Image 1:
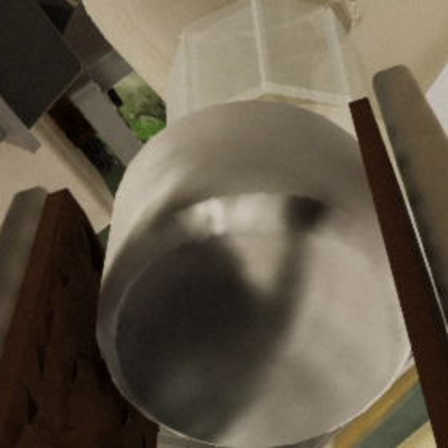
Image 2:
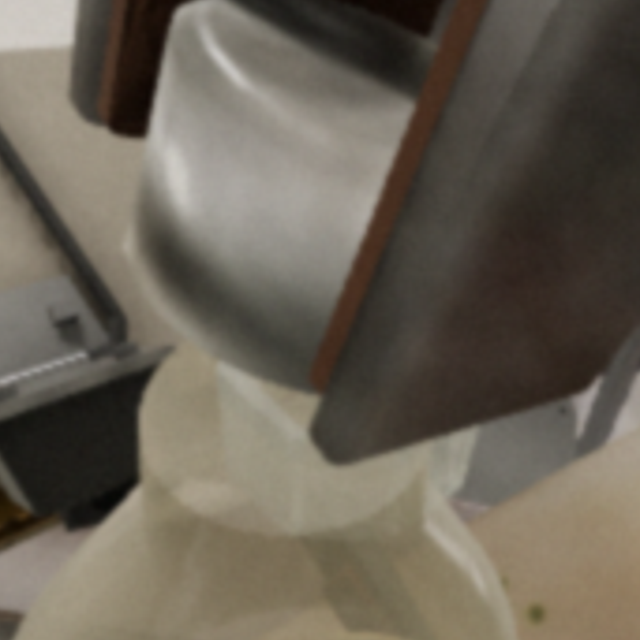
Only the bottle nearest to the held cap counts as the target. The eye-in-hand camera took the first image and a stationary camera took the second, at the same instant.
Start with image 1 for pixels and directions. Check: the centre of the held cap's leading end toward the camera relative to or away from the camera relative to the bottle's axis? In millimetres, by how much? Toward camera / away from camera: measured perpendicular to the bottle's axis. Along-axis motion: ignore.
Away, 2.5 mm
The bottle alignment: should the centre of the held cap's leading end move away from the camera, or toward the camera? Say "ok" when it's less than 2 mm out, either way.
Toward
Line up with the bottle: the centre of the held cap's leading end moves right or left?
Right
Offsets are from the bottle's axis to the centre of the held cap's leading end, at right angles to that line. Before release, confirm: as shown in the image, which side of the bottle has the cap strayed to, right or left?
Left
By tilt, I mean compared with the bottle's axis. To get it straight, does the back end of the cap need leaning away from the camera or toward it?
Away from the camera
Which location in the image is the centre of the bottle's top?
x=276, y=166
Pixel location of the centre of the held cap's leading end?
x=251, y=222
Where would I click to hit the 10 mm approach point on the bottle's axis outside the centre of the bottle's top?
x=284, y=234
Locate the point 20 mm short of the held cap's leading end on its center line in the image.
x=259, y=343
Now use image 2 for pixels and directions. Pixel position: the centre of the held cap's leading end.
x=329, y=280
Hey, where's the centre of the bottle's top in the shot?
x=365, y=345
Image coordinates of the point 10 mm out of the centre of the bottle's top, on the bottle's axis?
x=372, y=266
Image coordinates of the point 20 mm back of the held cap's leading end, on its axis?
x=406, y=86
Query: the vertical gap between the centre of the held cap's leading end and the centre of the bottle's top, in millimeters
5.6 mm
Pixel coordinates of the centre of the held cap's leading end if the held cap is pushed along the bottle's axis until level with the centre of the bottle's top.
x=328, y=324
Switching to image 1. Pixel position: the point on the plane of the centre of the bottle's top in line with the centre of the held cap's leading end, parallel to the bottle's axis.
x=248, y=185
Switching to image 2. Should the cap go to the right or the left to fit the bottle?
It should go to the right.
